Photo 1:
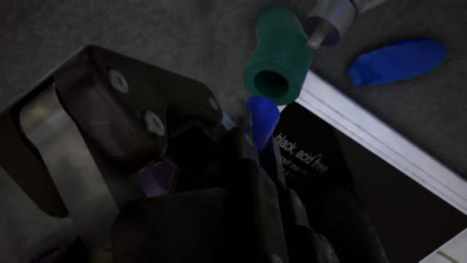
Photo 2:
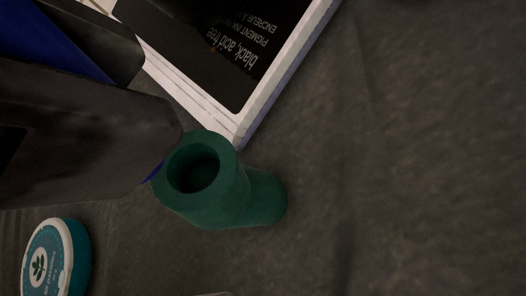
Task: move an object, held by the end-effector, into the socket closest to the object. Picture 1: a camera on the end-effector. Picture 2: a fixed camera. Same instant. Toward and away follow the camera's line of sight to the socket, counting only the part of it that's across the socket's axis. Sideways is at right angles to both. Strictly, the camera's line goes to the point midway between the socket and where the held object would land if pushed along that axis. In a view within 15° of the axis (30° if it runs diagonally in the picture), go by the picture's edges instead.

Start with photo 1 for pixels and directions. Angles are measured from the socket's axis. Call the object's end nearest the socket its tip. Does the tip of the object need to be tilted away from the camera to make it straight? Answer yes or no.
no

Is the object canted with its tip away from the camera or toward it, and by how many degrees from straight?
Tip away from the camera, 4°

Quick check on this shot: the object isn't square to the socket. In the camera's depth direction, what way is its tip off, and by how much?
Away from the camera, 4°

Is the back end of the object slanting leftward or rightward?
It slants leftward.

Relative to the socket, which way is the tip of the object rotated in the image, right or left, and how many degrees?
Right, 5 degrees

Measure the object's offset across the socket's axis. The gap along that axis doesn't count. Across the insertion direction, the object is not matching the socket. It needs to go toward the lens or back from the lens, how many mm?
Back from the lens, 8.7 mm.

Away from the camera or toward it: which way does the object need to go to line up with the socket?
away

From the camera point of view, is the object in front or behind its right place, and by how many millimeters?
In front, 8.7 mm

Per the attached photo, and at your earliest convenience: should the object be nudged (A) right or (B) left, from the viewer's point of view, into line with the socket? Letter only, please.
B
